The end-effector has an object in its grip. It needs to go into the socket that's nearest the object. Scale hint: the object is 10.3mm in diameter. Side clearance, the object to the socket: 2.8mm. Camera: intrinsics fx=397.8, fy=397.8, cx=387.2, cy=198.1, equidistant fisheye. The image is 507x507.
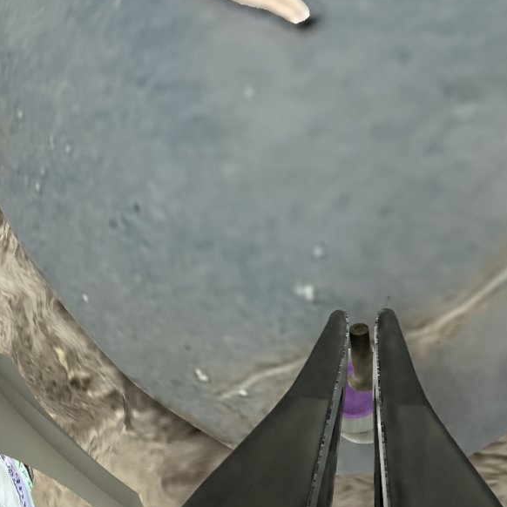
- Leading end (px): x=364, y=383
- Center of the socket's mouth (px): x=353, y=389
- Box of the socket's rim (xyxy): [327, 365, 379, 414]
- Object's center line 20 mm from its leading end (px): x=359, y=333
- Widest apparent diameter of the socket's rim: 52 px
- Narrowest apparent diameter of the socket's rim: 48 px
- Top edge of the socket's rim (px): x=354, y=365
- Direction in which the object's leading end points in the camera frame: [0.04, 0.94, 0.35]
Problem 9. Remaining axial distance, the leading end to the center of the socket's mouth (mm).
Can't tell exactly from nearly end-on: probably 0 to 12 mm. A side view would settle it.
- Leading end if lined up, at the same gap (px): x=352, y=388
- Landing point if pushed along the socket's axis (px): x=365, y=385
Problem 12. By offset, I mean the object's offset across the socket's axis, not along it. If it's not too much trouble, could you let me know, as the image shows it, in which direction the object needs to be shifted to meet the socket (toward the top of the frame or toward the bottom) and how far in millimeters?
Toward the bottom of the frame, 1.6 mm
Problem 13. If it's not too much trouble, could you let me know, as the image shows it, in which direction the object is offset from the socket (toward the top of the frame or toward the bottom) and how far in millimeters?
Toward the top of the frame, 1.6 mm
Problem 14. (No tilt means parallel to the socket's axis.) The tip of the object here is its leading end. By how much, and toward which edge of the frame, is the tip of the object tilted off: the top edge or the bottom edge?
29° toward the bottom edge
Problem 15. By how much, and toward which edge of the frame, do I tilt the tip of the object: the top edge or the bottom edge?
29° toward the top edge
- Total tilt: 29°
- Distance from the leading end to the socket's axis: 4.0 mm
